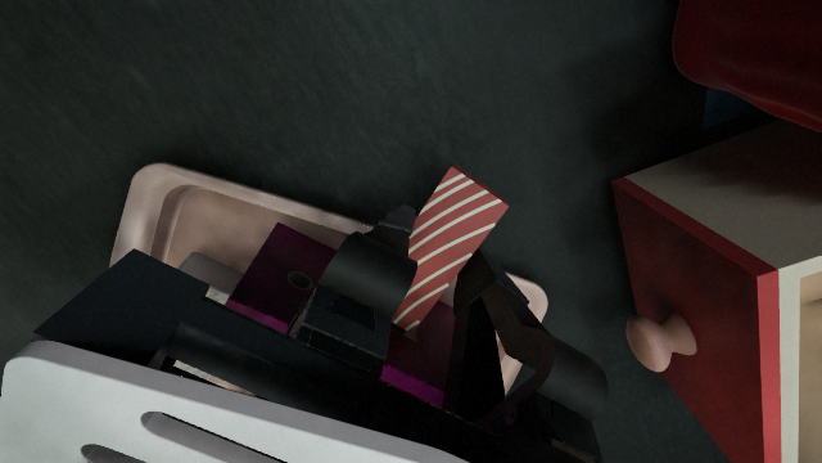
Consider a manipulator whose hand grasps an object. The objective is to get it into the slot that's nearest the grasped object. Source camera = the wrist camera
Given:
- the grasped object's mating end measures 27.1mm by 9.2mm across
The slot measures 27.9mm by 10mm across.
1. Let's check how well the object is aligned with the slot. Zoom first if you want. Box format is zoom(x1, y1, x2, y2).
zoom(290, 180, 520, 410)
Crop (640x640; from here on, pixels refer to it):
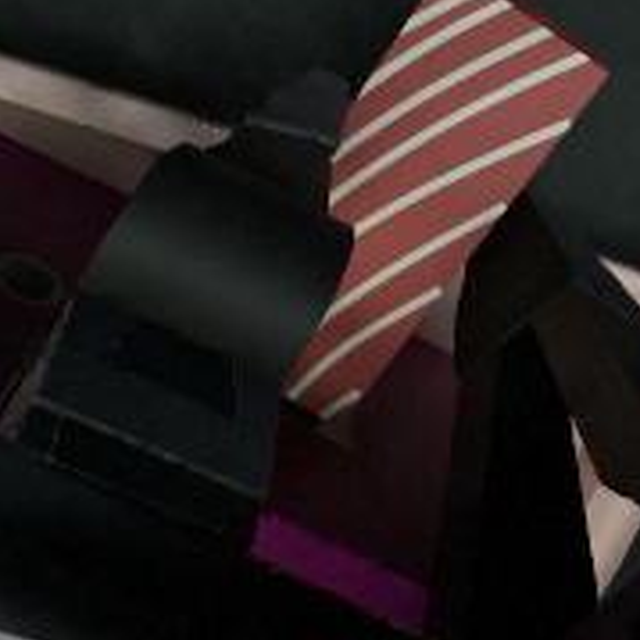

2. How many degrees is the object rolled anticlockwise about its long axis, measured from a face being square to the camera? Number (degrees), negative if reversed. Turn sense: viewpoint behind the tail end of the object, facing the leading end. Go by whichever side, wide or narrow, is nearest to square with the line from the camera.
8

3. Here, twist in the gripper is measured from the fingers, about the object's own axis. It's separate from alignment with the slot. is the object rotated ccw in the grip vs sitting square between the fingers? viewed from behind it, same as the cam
no

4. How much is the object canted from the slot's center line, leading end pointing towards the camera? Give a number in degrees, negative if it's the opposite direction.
0

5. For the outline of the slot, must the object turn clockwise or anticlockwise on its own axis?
Anticlockwise

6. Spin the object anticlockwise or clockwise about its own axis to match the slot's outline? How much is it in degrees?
Anticlockwise, 12°
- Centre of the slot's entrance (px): [263, 387]
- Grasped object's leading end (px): [271, 370]
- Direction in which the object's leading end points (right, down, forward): [-0.52, 0.77, 0.36]
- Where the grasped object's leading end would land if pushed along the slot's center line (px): [263, 383]
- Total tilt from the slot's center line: 1°
